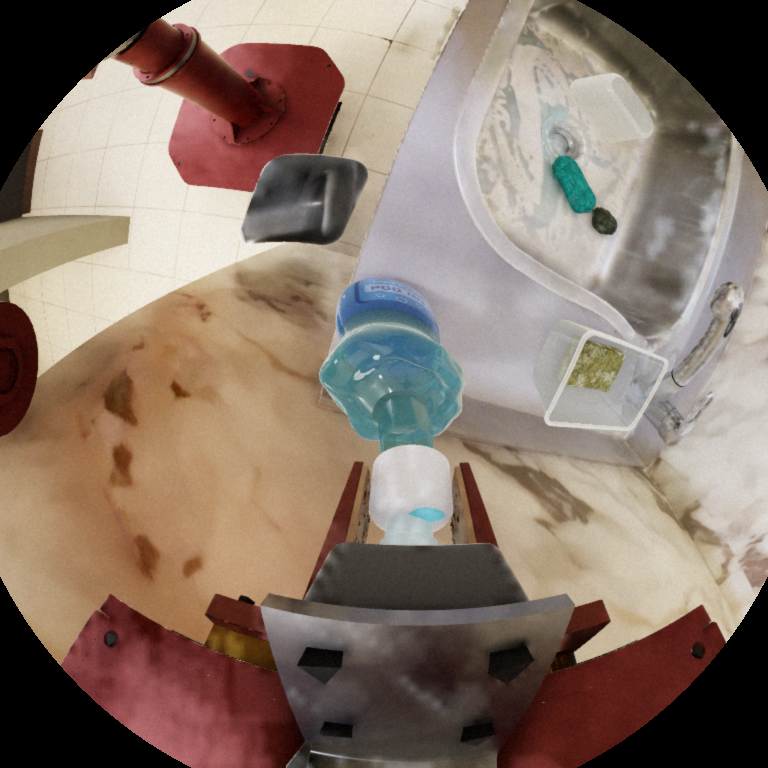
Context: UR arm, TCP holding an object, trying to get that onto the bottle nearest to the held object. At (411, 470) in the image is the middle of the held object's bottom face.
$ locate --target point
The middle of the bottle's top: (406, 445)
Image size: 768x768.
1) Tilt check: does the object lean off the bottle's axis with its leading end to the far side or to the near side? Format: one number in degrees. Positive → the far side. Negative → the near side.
-3

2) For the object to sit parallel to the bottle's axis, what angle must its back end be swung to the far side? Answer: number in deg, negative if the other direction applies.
-3
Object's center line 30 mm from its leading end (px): (410, 537)
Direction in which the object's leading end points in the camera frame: [0.06, -0.59, 0.81]
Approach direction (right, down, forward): [-0.06, -0.53, 0.85]

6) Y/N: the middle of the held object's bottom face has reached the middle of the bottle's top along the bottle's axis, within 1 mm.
No
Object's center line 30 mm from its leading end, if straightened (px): (421, 534)
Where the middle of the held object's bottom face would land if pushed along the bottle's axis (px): (406, 444)
